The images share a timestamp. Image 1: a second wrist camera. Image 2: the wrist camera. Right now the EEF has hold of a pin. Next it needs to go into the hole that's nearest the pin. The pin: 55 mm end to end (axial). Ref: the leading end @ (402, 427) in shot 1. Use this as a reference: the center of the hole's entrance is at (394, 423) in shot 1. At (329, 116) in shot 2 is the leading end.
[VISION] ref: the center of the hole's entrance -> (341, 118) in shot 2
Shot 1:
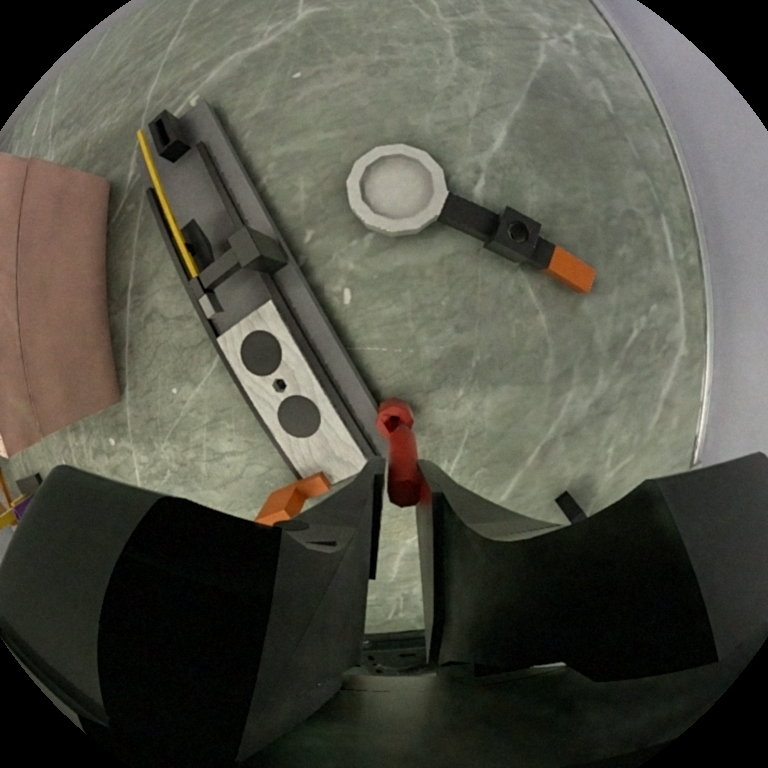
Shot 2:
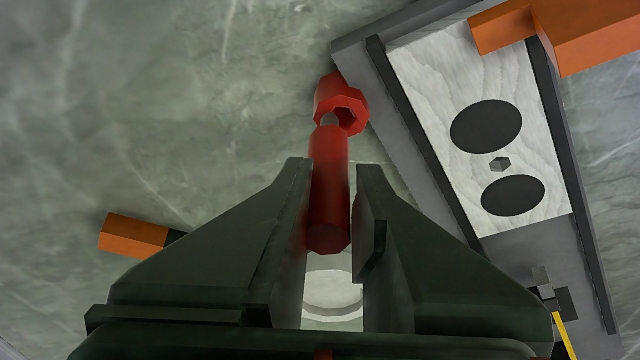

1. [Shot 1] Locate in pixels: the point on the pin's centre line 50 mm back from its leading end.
(404, 486)
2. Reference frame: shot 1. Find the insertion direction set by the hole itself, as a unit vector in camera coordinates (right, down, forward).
[0.04, -0.24, 0.97]
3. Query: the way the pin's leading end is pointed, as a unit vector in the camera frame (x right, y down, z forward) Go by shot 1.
[0.03, -0.29, 0.96]
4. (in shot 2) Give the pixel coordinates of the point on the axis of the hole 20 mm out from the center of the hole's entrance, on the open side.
(341, 158)
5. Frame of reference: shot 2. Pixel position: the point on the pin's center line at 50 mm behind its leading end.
(326, 225)
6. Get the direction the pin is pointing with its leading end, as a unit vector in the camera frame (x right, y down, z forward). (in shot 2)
[0.03, -0.67, 0.74]
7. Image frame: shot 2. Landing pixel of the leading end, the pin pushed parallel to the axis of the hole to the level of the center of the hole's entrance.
(329, 113)
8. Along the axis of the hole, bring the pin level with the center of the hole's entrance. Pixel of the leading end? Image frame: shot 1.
(402, 426)
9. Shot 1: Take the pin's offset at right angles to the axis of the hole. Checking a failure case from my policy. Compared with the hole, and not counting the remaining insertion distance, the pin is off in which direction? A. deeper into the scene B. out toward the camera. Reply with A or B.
A
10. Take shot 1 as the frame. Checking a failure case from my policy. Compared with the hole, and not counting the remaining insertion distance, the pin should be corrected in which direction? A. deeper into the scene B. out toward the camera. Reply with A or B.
B
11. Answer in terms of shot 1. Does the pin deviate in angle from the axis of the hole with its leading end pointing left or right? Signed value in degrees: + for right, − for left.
0
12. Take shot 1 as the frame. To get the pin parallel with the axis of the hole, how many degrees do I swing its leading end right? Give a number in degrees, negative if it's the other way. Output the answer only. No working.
0
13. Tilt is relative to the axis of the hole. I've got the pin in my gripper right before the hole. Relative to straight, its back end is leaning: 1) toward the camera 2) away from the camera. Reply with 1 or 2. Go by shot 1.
2
